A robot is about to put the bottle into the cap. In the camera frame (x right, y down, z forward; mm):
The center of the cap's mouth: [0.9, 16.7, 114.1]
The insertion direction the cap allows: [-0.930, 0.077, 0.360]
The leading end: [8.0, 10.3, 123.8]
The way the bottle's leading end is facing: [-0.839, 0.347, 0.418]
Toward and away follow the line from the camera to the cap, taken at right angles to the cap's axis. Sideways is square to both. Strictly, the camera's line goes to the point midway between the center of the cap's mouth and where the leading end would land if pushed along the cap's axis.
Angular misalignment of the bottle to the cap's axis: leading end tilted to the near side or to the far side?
Far side

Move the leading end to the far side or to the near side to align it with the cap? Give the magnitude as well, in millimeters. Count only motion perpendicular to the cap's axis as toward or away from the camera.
11 mm to the near side

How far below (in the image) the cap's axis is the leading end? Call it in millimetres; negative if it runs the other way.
-7

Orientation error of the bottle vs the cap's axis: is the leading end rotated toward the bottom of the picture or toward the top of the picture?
Down
